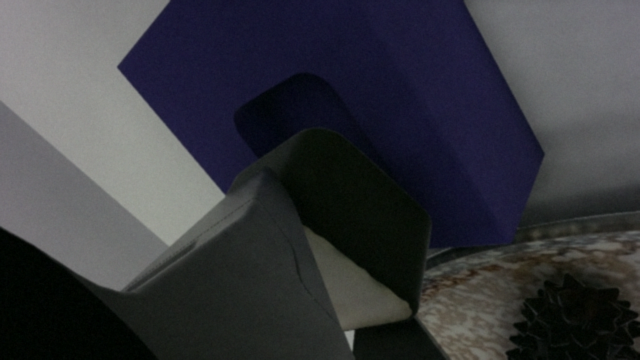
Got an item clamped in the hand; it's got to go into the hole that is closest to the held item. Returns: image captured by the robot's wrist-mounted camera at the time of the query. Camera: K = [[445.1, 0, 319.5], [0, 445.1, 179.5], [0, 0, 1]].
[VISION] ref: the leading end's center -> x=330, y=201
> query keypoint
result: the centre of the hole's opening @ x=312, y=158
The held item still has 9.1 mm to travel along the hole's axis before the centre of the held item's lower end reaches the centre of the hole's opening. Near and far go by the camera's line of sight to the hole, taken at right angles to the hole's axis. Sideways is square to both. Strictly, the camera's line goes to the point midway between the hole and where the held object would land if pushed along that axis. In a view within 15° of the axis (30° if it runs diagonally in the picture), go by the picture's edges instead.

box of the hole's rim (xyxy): [224, 61, 416, 225]
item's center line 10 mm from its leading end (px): x=318, y=233
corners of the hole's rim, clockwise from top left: x=224, y=115, x=316, y=61, x=416, y=208, x=310, y=225
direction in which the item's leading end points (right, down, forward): [0.28, -0.73, 0.63]
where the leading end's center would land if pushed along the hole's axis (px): x=347, y=178
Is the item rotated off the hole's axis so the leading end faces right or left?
left
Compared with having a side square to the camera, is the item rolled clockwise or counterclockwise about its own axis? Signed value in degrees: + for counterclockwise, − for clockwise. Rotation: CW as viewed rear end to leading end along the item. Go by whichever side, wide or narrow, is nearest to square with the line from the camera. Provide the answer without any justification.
-31.0
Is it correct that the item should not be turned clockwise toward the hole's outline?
No
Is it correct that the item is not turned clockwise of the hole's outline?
Yes
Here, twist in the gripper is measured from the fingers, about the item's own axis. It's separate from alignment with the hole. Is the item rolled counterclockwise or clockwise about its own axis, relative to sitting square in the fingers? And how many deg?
counterclockwise, 6.0°
